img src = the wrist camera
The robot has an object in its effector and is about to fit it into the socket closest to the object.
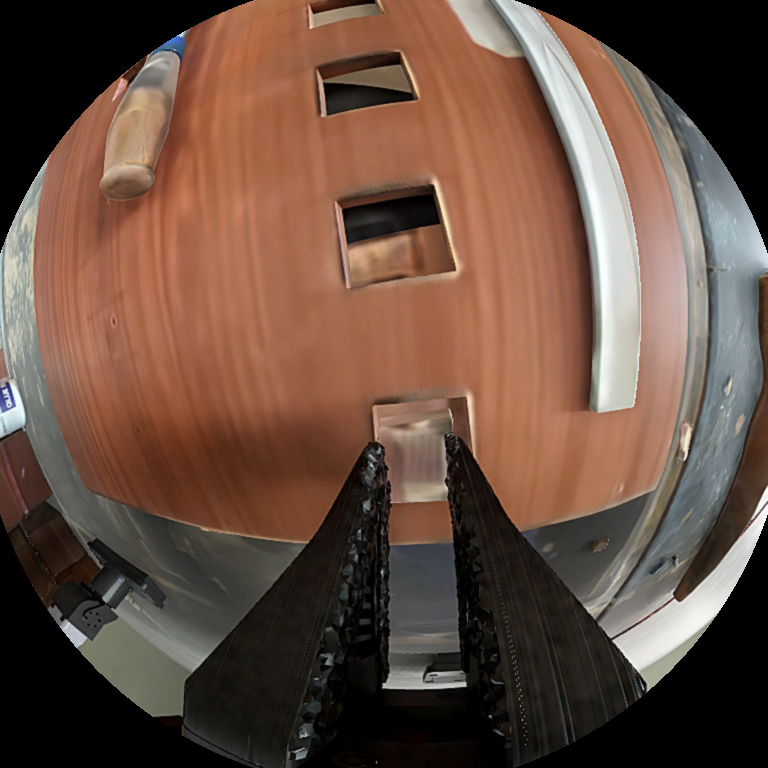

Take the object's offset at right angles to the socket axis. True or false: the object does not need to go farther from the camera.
False

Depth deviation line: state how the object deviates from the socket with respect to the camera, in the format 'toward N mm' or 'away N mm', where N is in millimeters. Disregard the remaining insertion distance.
toward 1.0 mm

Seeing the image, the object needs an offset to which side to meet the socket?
The right

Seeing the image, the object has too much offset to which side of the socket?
The left

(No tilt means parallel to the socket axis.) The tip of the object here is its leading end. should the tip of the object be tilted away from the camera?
yes

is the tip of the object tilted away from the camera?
no
